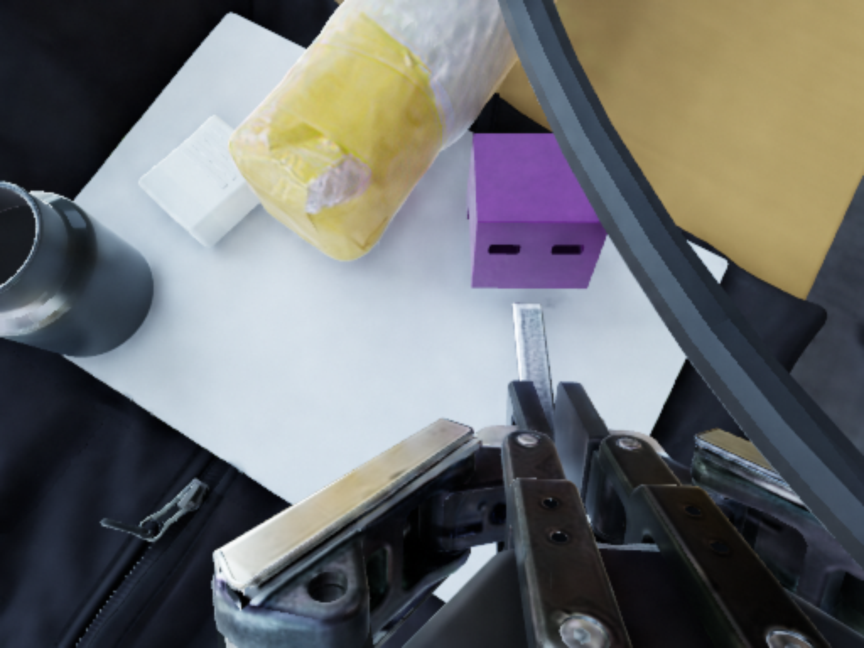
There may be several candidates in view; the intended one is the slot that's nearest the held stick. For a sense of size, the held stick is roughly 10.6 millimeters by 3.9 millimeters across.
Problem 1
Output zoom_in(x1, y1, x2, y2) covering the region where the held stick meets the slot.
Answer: zoom_in(420, 230, 620, 430)
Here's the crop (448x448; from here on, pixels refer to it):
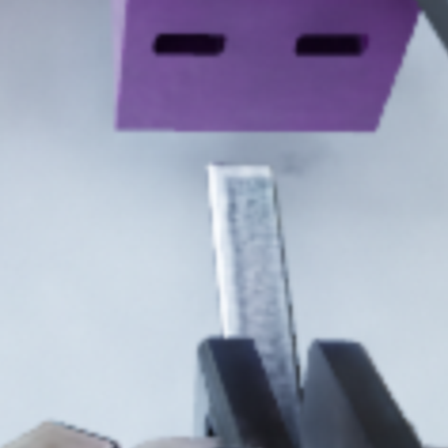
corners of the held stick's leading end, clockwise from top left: (207, 161), (274, 161), (270, 175), (204, 175)
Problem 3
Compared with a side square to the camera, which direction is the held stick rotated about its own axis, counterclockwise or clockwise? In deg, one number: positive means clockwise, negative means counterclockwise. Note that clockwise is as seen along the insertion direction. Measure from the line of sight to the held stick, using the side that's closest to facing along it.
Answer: 11
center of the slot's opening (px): (189, 44)
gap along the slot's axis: 24 mm
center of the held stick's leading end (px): (239, 168)
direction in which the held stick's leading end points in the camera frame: [0.01, -0.82, 0.57]
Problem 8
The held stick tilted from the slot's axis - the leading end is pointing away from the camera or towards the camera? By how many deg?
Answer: 1° away
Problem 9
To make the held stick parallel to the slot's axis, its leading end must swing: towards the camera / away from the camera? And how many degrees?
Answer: 1° towards
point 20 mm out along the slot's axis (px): (196, 139)
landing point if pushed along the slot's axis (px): (228, 55)
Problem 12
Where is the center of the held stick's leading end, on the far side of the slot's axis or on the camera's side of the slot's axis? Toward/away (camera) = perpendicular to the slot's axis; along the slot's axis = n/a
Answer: far side
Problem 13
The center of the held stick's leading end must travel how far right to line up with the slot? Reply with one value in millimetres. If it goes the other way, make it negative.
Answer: -6
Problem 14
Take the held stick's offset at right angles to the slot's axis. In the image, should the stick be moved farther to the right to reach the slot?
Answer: No
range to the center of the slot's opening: 21.3 cm
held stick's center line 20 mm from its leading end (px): (250, 274)
